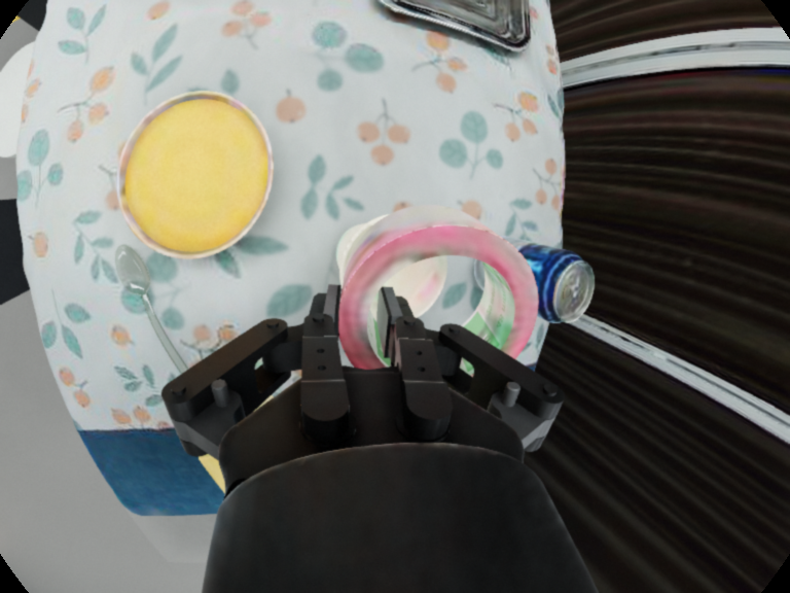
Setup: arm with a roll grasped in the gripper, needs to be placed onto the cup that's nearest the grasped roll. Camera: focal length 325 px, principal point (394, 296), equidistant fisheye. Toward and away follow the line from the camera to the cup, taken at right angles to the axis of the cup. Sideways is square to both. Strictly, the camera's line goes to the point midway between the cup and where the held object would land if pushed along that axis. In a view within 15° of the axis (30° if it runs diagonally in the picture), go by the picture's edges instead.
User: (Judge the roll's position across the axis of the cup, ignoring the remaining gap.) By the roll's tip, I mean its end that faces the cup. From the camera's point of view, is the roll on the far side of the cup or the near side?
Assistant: The far side
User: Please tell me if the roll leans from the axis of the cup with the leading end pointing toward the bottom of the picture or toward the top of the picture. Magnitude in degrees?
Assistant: 16° up
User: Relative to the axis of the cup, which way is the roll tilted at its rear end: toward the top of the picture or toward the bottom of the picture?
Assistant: Down
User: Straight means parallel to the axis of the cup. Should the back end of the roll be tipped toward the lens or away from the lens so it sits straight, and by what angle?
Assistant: Away from the lens, 7°
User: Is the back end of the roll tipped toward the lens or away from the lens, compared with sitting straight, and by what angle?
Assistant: Toward the lens, 7°
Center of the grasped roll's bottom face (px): (427, 288)
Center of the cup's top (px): (397, 271)
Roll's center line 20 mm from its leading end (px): (434, 303)
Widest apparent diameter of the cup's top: 115 px
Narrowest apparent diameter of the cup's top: 104 px
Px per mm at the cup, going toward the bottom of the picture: 1.5
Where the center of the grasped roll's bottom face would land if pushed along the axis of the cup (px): (412, 280)
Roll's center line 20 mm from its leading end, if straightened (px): (442, 297)
